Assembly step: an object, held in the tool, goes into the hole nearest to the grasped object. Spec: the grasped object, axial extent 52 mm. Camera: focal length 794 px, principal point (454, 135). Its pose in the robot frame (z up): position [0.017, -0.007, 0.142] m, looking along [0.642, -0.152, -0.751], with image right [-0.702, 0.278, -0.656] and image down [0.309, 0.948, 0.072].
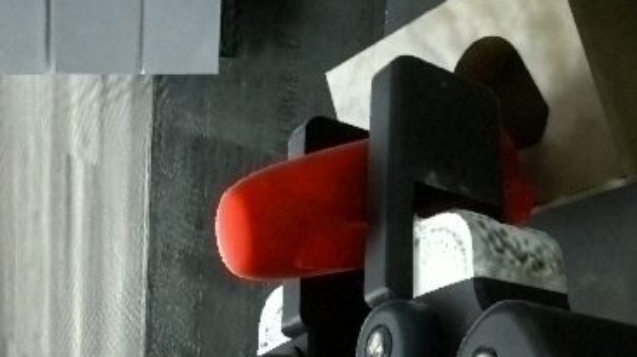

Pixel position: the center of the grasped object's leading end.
(493, 180)
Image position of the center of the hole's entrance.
(493, 103)
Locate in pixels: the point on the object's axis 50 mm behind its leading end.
(242, 235)
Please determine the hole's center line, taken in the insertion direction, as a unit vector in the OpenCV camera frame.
[0.66, -0.07, 0.75]
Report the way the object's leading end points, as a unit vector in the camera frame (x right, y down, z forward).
[0.72, -0.11, 0.69]
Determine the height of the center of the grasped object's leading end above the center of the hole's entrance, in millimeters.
1.1 mm
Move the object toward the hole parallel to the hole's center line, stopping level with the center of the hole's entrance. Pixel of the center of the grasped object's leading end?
(497, 180)
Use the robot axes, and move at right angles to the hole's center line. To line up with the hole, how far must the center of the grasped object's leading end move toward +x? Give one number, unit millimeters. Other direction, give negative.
-4.2
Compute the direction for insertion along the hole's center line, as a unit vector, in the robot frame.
[0.00, 0.00, -1.00]
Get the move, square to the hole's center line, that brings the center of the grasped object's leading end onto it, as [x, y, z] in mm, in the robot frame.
[-4.2, -13.3, 0.0]
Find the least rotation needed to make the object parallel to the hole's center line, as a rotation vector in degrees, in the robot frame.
[1, -5, 0]
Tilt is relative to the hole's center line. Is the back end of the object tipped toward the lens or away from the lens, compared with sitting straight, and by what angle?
Away from the lens, 5.2°
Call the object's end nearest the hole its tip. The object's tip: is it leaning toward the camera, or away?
toward
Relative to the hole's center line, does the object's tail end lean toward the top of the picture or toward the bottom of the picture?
down
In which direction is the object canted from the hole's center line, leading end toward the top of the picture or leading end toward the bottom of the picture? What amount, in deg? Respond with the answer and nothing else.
up, 1.6 deg
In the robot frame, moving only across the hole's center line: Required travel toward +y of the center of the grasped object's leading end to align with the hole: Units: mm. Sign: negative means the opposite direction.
-13.3
